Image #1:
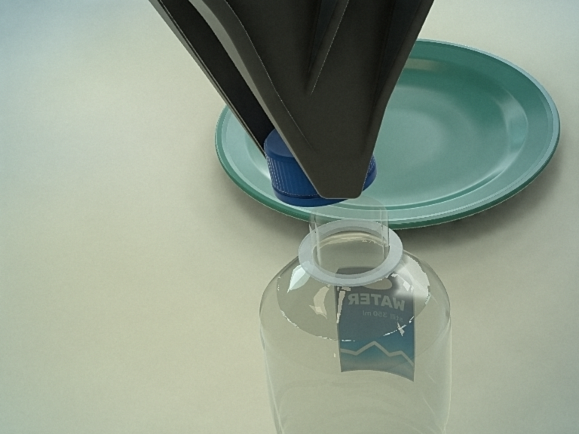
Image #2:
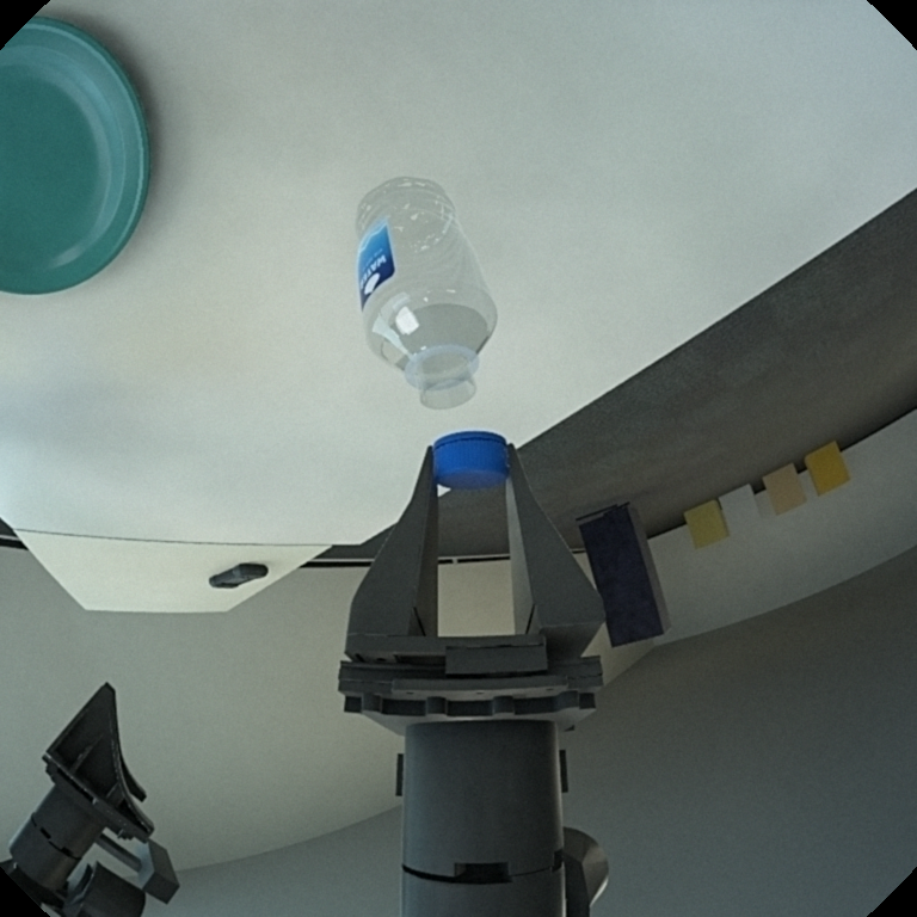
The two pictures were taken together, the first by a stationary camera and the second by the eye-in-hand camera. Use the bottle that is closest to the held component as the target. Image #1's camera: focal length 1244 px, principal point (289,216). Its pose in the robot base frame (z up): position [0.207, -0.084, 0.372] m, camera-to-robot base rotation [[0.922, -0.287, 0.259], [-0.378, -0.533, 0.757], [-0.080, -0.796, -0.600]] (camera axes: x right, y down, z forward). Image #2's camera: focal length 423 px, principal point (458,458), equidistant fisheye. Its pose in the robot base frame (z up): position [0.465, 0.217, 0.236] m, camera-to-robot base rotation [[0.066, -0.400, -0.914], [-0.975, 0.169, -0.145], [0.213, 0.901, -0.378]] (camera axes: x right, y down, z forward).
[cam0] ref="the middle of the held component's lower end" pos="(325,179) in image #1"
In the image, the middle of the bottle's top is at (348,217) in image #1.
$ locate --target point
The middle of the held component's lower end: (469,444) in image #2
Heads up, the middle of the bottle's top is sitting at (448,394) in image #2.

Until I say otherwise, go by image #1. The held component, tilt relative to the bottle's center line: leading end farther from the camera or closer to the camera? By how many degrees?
closer, 7°
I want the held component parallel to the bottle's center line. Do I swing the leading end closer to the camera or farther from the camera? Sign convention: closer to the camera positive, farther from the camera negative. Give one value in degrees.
-7
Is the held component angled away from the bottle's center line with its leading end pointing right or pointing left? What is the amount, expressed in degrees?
right, 7°
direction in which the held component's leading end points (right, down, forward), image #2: [-0.05, -0.94, 0.33]
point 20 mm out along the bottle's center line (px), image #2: (458,437)
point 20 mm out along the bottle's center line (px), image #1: (344,162)
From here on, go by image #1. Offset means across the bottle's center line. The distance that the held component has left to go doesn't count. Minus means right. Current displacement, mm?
6.0 mm
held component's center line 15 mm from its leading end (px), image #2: (472,480)
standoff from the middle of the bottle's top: 19.9 mm
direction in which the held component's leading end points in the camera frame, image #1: [0.21, 0.85, 0.49]
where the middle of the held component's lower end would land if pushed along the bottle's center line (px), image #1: (329,235)
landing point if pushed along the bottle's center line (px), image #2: (459,403)
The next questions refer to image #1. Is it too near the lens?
Yes
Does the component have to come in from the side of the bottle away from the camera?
No
